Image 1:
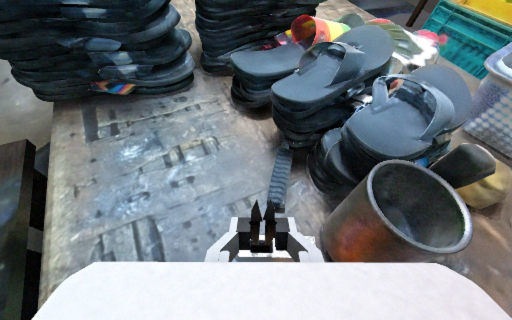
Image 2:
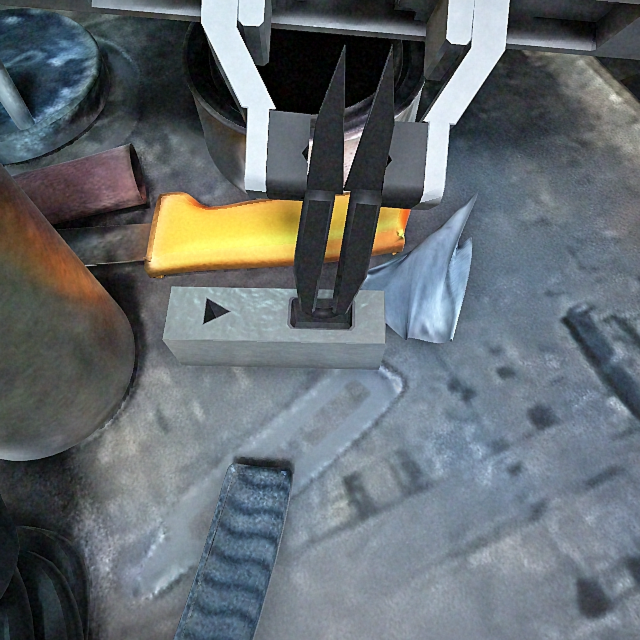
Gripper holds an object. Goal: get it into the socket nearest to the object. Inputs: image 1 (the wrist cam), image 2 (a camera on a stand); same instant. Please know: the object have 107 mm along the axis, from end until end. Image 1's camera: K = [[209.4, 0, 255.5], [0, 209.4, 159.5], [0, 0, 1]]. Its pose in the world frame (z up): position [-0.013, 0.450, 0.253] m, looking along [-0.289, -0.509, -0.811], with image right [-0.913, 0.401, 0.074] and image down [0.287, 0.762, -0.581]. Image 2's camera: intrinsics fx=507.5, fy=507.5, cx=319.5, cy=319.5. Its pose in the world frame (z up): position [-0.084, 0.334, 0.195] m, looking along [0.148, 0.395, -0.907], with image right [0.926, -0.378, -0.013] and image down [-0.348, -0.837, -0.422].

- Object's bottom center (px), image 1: [261, 243]
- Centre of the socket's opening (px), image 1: [261, 246]
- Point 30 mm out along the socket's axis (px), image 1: [264, 238]
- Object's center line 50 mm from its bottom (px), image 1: [262, 228]
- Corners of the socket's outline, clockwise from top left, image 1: [250, 240], [272, 240], [272, 252], [250, 252]
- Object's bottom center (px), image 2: [321, 315]
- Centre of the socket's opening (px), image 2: [321, 313]
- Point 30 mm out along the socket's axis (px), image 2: [320, 272]
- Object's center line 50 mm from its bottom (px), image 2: [335, 236]
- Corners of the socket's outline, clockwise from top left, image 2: [291, 298], [352, 299], [352, 329], [289, 327]
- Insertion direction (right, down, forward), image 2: [0.01, 0.42, 0.91]
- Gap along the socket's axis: 3 mm
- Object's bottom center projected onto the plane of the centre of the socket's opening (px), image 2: [321, 319]
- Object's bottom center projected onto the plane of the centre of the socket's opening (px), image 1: [261, 244]
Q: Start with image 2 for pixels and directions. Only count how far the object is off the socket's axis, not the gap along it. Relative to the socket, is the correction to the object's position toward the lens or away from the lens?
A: Away from the lens
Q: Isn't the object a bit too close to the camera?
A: Yes
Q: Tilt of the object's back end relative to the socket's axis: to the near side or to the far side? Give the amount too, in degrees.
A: 0°
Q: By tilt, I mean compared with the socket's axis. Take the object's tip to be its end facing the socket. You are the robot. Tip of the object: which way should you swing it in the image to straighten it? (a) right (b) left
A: a
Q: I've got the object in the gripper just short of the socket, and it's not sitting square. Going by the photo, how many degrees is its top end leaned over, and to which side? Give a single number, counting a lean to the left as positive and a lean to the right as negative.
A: -5°
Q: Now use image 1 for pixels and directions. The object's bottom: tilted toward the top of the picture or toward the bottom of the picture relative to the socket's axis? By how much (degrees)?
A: 0°
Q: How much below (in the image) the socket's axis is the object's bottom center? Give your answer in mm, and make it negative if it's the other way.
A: -2
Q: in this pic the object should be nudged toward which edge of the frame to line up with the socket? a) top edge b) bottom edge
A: b
